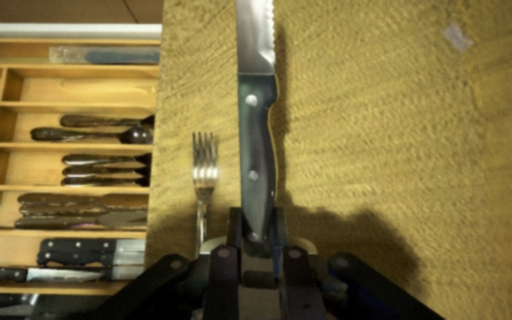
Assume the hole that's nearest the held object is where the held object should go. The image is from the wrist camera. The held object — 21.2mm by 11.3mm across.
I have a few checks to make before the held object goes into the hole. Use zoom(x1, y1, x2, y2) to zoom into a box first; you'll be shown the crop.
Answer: zoom(170, 90, 400, 320)
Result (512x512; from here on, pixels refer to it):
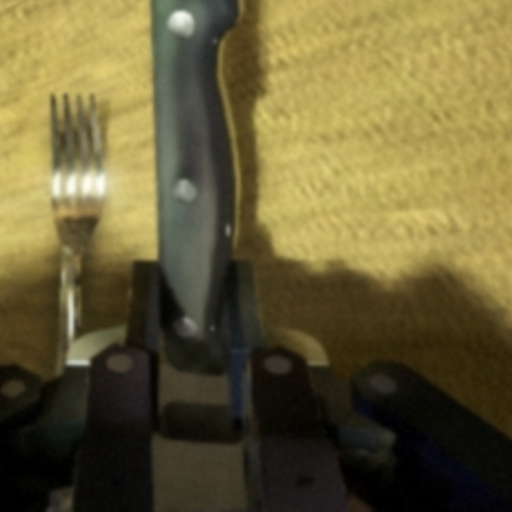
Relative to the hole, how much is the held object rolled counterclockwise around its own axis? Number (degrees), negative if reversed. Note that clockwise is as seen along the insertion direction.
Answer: -2
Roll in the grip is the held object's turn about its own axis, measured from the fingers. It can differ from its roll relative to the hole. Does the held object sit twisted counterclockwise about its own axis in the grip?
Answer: No
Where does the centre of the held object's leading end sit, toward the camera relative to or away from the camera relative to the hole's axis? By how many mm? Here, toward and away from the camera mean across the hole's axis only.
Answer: Toward, 6.9 mm
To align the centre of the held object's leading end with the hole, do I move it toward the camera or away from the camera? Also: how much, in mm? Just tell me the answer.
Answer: Away, 6.9 mm
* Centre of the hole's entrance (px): (202, 422)
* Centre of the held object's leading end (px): (202, 365)
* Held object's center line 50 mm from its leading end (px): (201, 202)
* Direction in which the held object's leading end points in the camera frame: [0.01, 0.92, 0.39]
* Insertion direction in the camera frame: [0.03, 0.92, 0.38]
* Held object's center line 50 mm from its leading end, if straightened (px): (197, 201)
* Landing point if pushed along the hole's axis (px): (205, 440)
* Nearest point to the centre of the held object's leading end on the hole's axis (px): (199, 349)
